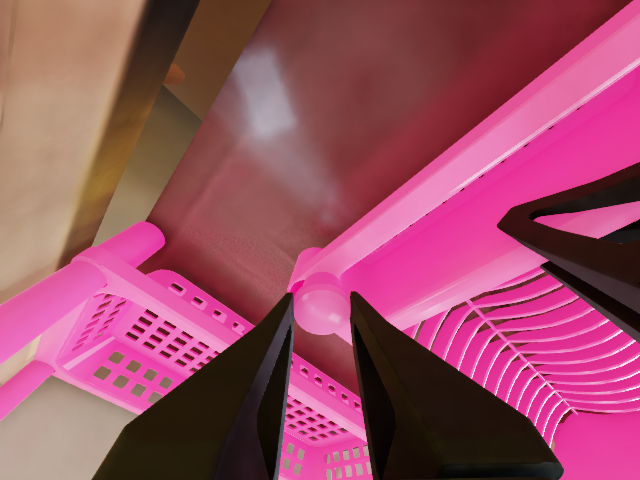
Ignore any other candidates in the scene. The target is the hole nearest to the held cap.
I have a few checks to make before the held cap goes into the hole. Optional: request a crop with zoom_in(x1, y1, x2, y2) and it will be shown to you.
zoom_in(270, 220, 390, 340)
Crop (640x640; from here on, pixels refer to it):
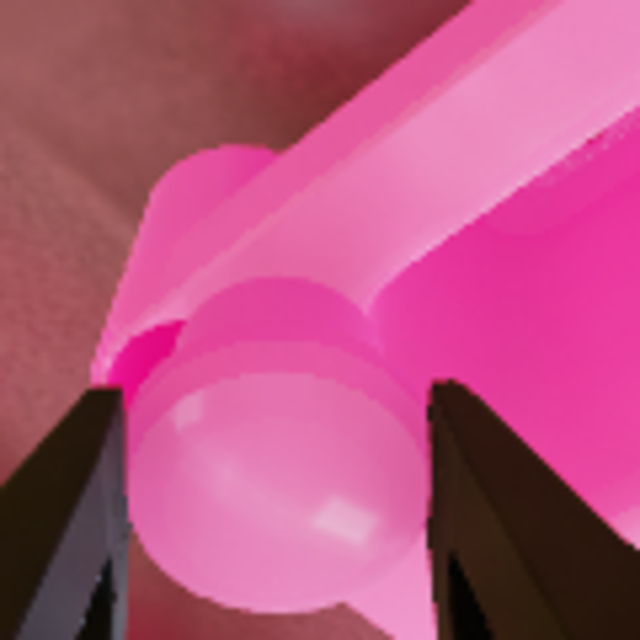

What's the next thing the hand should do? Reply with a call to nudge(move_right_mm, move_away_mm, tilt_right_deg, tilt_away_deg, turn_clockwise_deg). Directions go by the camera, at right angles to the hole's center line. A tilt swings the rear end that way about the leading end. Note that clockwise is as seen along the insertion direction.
nudge(-6.5, 12.2, -5, 9, 0)
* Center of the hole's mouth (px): (210, 400)
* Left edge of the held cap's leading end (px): (173, 351)
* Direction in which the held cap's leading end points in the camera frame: [0.01, -0.39, 0.92]
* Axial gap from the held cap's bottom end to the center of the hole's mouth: 0.0056 m
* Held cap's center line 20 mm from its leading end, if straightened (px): (252, 520)
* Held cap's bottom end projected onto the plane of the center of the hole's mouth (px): (284, 332)
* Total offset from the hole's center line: 0.0139 m
